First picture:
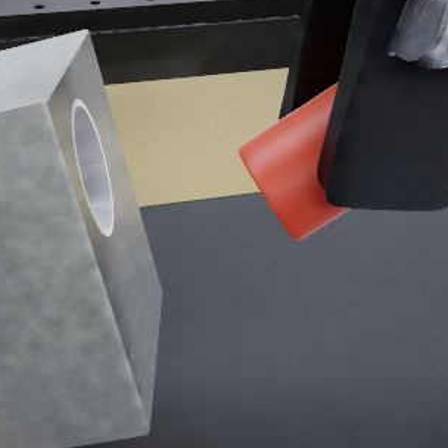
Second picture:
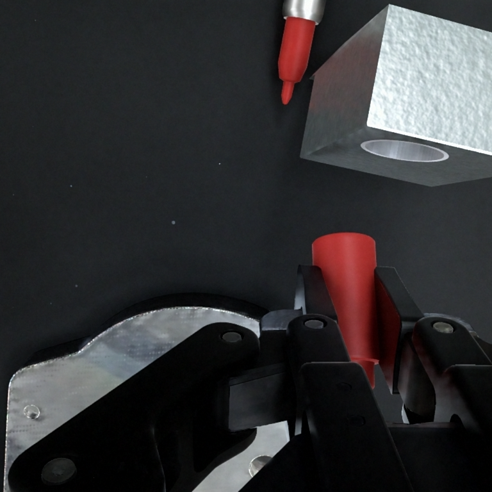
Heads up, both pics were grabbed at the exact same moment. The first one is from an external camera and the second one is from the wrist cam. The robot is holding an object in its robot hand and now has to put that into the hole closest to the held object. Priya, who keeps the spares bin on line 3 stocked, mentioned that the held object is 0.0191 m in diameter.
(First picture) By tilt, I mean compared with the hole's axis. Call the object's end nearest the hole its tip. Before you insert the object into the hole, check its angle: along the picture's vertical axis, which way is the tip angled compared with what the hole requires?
Down

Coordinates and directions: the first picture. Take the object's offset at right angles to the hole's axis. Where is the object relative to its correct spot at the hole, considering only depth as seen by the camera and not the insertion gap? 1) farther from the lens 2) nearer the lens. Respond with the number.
2

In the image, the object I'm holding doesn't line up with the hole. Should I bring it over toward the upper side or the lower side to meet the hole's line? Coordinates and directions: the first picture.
upper

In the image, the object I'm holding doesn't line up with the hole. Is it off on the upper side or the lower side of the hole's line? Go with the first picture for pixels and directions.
lower

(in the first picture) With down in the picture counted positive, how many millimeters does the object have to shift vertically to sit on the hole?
-11 mm

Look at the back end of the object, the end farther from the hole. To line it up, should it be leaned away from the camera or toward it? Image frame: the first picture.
Away
